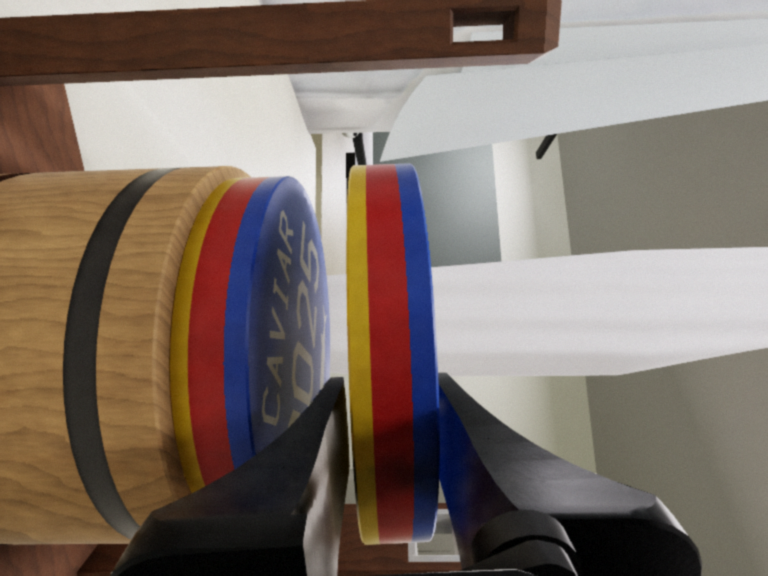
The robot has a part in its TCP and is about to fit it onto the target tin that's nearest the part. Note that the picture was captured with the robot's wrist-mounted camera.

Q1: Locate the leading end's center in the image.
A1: [360, 344]

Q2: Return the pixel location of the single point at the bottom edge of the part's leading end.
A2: [366, 526]

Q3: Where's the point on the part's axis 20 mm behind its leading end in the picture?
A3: [414, 342]

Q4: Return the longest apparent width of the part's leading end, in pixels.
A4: 377 px

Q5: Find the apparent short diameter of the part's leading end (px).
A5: 19 px

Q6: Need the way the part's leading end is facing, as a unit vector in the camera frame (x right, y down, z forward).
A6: [-1.00, 0.04, -0.01]

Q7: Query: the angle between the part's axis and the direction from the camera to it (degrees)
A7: 87.3°

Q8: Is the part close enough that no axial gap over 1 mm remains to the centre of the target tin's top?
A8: No

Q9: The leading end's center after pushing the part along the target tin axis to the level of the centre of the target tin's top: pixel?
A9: [299, 345]

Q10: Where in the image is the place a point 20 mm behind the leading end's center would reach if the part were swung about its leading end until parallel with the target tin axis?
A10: [414, 342]

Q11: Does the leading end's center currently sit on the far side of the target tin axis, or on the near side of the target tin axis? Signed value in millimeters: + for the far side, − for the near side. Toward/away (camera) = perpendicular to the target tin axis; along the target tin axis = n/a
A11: -10

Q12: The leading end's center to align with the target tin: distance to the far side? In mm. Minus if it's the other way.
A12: 10

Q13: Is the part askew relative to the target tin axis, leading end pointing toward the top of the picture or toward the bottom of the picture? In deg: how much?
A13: Down, 0.9°

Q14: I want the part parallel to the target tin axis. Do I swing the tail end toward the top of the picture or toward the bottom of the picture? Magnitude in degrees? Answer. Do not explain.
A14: Down, 0.9°

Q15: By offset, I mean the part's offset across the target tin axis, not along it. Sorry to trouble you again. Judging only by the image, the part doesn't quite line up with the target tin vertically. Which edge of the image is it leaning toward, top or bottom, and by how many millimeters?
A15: Bottom, 1 mm

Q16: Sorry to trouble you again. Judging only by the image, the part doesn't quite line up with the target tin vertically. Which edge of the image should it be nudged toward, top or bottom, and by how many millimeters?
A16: Top, 1 mm

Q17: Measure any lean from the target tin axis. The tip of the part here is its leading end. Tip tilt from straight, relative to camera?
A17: 2.4° toward the camera.
